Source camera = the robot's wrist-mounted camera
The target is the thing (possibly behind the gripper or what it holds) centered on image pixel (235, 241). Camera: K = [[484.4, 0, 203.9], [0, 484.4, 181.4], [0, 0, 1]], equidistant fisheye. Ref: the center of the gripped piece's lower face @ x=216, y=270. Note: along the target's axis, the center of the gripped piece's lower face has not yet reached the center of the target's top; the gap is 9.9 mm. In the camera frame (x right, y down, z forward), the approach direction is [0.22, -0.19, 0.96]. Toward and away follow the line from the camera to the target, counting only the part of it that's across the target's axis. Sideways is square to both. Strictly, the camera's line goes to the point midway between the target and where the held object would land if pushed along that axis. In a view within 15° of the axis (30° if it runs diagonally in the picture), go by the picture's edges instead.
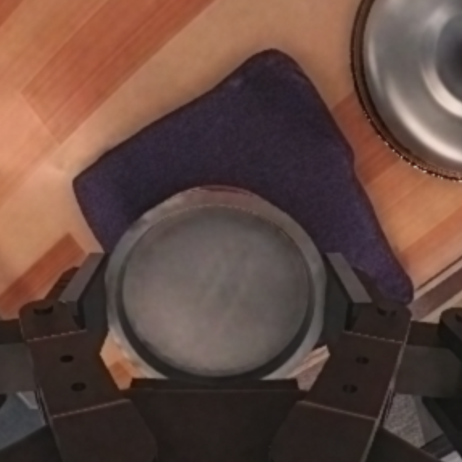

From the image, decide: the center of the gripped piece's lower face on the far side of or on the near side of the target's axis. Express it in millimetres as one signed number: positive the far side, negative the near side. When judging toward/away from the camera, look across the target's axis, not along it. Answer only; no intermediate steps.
10
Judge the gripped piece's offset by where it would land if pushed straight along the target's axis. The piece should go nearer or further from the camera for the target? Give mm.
Nearer, 10 mm.
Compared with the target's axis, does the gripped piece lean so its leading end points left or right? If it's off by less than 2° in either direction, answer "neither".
left
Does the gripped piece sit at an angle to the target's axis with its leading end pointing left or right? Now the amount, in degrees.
8° left
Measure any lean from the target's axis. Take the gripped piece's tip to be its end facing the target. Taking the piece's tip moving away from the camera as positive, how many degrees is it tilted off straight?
7°
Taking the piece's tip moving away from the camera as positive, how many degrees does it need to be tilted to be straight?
-7°
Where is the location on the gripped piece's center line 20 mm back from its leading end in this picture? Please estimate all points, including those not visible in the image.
x=215, y=291
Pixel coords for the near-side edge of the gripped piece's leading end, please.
x=255, y=193
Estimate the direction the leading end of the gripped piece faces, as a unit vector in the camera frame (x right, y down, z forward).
[0.03, -0.14, 0.99]
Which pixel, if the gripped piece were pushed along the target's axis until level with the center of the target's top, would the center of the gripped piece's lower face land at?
x=221, y=261
